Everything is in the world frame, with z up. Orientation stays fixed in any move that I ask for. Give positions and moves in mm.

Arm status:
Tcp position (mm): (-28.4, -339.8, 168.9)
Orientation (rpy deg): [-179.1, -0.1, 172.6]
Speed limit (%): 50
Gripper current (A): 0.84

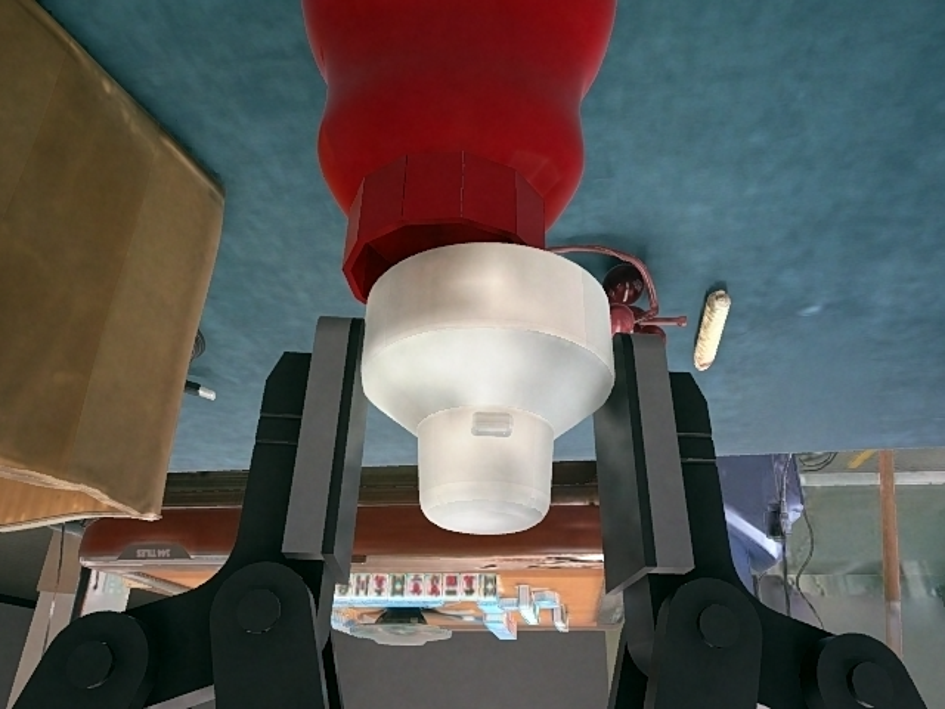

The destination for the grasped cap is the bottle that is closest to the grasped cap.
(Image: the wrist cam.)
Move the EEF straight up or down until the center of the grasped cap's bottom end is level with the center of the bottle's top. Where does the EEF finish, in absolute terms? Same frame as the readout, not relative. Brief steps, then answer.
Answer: Now at (-28.4, -339.8, 168.9)
Move by (0.0, 0.0, -5.2)
x: -28.4 + 0.0 = -28.4
y: -339.8 + 0.0 = -339.8
z: 168.9 - 5.2 = 163.7
Answer: (-28.4, -339.8, 163.7)
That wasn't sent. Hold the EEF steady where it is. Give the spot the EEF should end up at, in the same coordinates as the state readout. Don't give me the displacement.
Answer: (-28.4, -339.8, 168.9)
